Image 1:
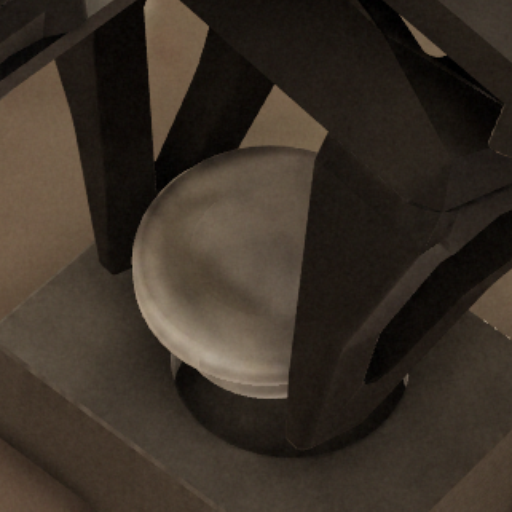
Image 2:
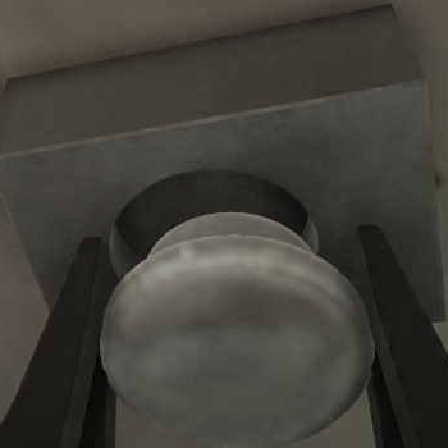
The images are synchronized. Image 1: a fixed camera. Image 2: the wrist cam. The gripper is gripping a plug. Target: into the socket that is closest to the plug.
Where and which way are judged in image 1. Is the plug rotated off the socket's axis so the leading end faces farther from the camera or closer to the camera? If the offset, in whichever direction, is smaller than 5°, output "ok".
ok
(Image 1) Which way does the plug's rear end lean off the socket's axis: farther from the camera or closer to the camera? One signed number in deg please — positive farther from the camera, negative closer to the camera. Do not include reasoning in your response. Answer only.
-3
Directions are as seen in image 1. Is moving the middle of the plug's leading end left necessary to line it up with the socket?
No
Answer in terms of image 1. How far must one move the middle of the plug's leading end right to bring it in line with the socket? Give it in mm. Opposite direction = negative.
+3.0
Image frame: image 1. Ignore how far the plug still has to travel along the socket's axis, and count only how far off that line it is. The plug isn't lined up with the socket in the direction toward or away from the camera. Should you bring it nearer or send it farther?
Nearer
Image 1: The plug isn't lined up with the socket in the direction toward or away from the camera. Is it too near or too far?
Too far
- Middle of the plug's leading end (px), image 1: [272, 316]
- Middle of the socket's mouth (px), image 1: [290, 359]
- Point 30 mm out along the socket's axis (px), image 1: [294, 241]
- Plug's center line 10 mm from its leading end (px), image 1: [271, 280]
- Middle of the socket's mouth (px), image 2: [212, 250]
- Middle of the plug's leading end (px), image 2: [230, 283]
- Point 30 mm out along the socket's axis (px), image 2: [220, 389]
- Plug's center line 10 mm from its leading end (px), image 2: [233, 325]
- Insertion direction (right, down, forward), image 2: [0.07, -0.54, 0.84]
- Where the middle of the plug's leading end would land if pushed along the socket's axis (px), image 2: [227, 243]
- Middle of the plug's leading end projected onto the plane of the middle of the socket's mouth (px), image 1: [271, 353]
